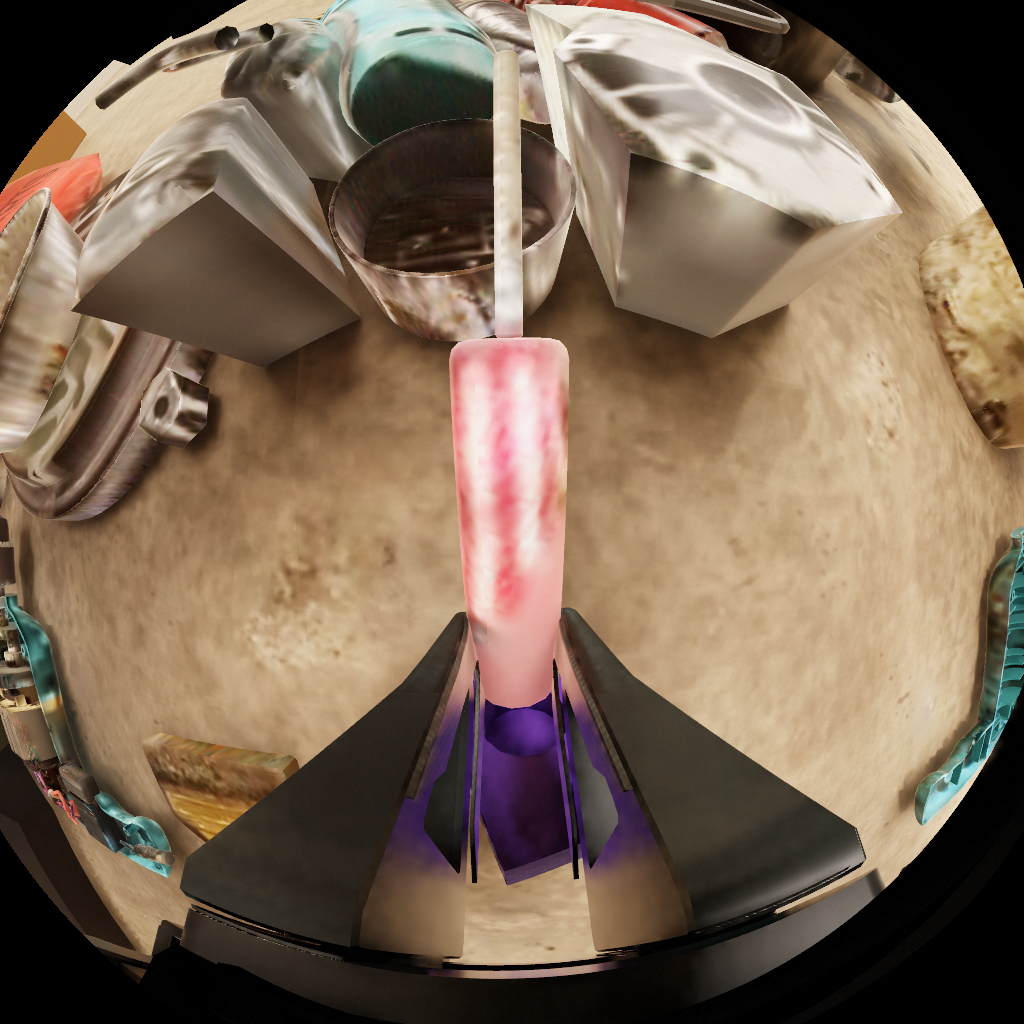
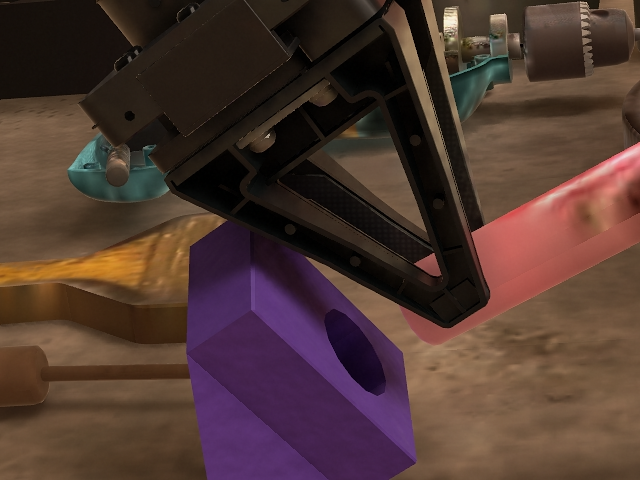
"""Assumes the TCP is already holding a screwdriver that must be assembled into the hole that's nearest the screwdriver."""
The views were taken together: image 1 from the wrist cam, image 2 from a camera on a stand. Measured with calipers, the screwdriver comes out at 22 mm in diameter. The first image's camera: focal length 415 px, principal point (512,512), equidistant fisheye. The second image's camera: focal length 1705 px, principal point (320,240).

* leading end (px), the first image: (515,682)
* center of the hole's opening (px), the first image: (524,719)
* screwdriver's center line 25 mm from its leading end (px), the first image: (513,609)
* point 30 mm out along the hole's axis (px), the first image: (523,653)
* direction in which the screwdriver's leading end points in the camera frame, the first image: [0.02, 0.92, 0.40]
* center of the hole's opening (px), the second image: (355,351)
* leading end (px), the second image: (412,312)
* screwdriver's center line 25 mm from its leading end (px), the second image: (495,268)
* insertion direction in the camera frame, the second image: [-0.78, 0.53, 0.34]
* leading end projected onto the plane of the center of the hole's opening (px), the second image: (356,348)
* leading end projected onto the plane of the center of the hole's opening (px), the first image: (516,719)
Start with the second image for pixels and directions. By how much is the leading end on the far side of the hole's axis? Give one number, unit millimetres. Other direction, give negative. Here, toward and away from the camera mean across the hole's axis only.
2.2
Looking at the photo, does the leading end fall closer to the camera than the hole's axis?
no
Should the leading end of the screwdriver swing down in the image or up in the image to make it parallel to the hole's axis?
down
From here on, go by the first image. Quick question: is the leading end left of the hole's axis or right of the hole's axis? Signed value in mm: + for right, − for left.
-2.3
